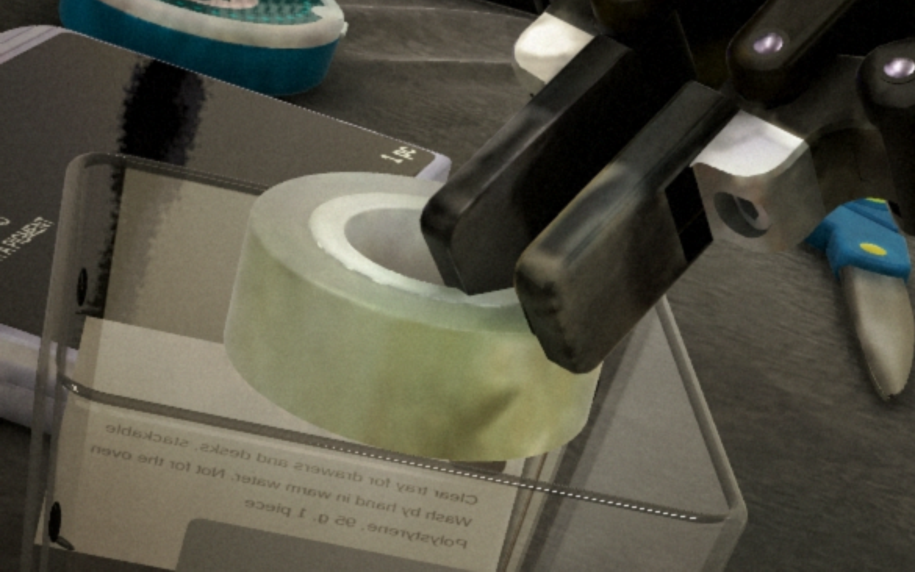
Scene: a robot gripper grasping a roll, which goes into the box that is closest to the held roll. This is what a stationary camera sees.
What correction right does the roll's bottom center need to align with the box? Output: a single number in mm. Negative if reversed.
-4.7
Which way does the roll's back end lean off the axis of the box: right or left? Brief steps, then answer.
Bottom at (407, 372)
10 mm back along its center line: (422, 309)
If it were straight, that would be at (424, 308)
The difference has a component of 1.9 px left
At about 7.12 px/mm, that's 1.9 / 7.12 = 0.3 mm
Its back end leans asin(0.3 / 10) = 2° that way, so its bottom points right
Final answer: Left
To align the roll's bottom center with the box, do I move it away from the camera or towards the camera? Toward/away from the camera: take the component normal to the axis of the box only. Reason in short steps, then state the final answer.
Bottom at (407, 372), box at (388, 319)
Gap along the axis ≈ 2.5 mm
Pushed straight in, it lands at (402, 388)
Its miss has a component of 62.7 px towards the camera
Scale that way ≈ 2.5 px/mm
Offset = 62.7 / 2.5 = 25.1 mm
Final answer: Away
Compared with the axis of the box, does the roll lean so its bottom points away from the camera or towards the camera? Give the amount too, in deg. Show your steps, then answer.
Bottom at (407, 372)
10 mm back along its center line: (422, 309)
If it were straight, that would be at (424, 308)
The difference has a component of 1.1 px towards the camera
At about 2.48 px/mm, that's 1.1 / 2.48 = 0.4 mm
Its back end leans asin(0.4 / 10) = 2° that way, so its bottom points away from the camera
Final answer: 2° away
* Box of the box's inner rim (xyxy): [56, 147, 742, 521]
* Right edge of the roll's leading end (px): (588, 417)
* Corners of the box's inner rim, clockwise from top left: (85, 147), (648, 270), (742, 521), (56, 382)
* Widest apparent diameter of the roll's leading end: 373 px
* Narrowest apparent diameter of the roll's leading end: 154 px
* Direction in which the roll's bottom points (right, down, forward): [-0.24, 0.91, 0.34]
